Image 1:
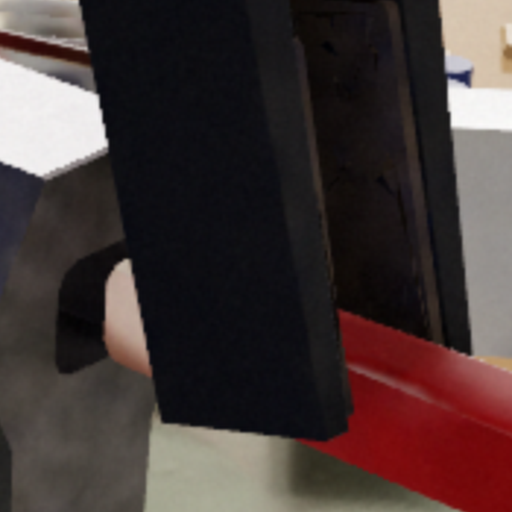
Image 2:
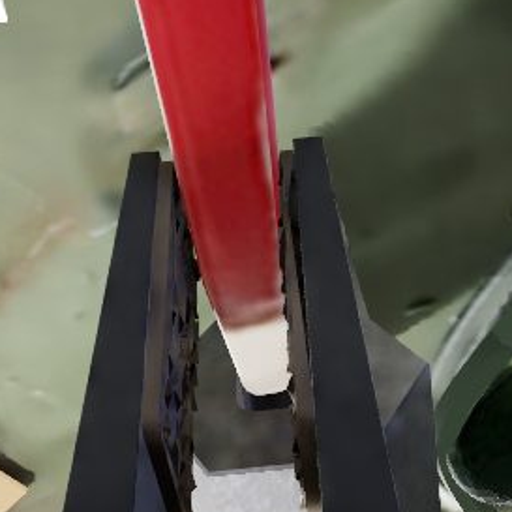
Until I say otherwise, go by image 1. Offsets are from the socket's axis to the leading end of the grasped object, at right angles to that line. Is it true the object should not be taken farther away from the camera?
Yes
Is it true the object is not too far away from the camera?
No
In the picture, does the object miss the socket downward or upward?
It misses upward in the picture.
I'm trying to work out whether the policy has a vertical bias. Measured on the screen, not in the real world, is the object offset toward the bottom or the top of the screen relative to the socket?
Top
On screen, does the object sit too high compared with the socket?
Yes
